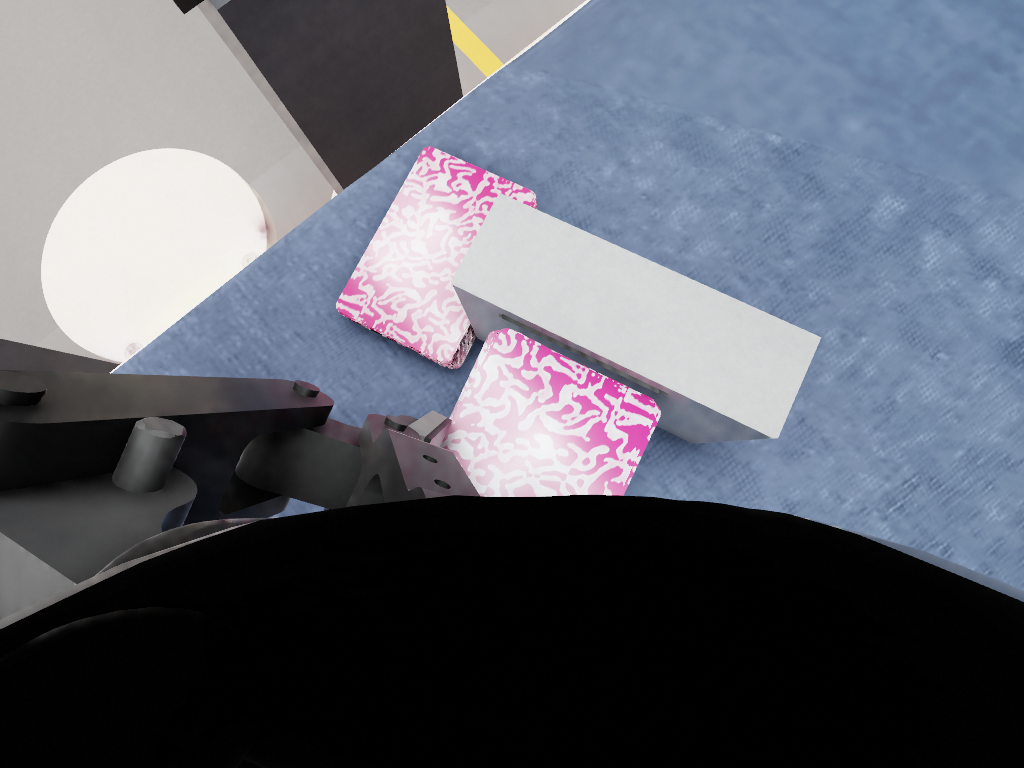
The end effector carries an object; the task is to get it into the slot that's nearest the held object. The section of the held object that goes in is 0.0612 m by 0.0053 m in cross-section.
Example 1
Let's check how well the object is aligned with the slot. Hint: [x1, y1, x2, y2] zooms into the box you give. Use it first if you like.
[410, 250, 730, 570]
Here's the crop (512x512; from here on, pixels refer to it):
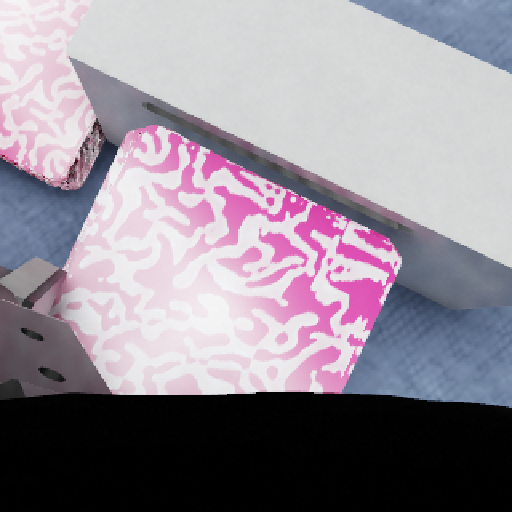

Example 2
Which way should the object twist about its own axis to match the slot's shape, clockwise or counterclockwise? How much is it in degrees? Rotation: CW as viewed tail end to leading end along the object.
Counterclockwise, 6.5 degrees

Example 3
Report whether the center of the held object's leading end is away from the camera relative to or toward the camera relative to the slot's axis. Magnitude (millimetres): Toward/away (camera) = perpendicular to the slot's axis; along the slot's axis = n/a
Away, 0.5 mm

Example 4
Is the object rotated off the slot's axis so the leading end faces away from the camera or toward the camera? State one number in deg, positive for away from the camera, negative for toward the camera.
0.6

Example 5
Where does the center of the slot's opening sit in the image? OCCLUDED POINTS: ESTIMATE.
(274, 167)

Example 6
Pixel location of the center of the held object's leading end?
(270, 181)

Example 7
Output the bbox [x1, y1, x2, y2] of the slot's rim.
[140, 103, 418, 233]

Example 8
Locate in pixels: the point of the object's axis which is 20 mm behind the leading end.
(229, 269)

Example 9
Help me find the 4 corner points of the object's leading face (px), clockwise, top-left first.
(147, 118), (397, 239), (387, 241), (146, 124)

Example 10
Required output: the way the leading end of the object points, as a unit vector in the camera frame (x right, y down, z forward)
[0.43, -0.89, 0.13]

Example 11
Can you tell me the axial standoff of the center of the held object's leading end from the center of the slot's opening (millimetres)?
2.9 mm

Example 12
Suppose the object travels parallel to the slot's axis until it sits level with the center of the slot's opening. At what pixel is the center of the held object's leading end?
(276, 168)

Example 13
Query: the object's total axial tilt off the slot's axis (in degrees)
1.7 degrees
